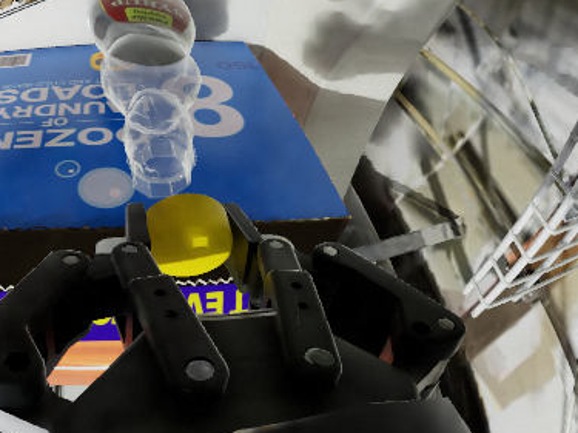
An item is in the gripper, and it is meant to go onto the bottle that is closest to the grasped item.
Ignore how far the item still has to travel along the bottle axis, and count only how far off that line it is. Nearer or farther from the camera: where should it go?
farther
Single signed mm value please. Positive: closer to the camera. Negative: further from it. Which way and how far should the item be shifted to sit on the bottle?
-8.5
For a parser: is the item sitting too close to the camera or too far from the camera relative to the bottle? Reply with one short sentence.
It is too close to the camera.
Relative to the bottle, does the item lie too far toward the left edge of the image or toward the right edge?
It lies too far toward the right edge.
